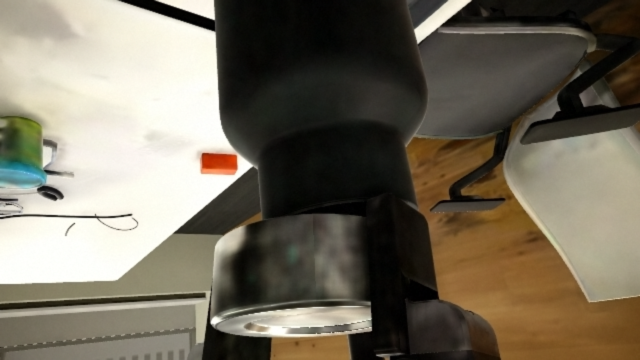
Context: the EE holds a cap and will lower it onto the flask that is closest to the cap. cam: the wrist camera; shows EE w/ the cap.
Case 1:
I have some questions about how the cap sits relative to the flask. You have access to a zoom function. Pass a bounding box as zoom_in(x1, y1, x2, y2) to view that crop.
zoom_in(180, 0, 540, 360)
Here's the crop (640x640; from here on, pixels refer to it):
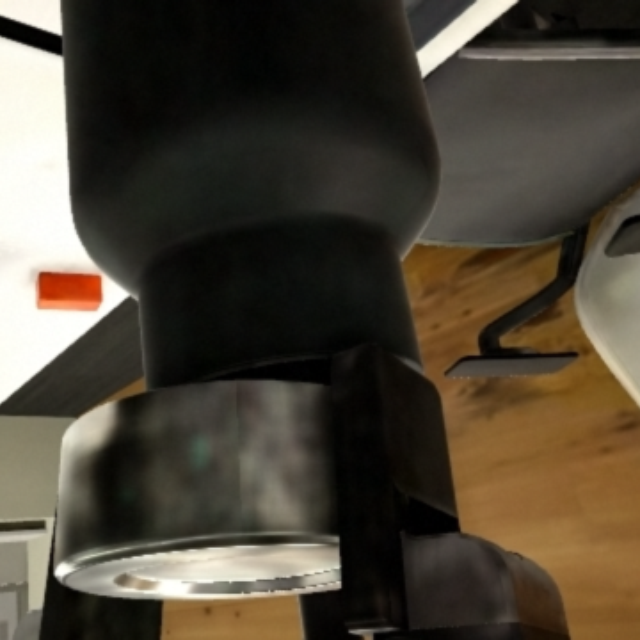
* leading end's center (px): [234, 442]
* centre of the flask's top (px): [285, 397]
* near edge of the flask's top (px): [286, 356]
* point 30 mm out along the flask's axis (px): [312, 576]
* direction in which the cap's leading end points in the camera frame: [-0.05, -0.89, 0.45]
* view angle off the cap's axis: 72°
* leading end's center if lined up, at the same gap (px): [291, 437]
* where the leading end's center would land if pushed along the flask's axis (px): [229, 401]
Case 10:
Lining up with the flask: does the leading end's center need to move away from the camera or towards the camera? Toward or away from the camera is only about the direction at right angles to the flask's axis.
away
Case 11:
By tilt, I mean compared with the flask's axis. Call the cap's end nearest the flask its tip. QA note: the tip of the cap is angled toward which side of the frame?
Right
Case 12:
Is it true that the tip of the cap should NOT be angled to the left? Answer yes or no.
no
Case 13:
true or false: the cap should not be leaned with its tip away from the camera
true
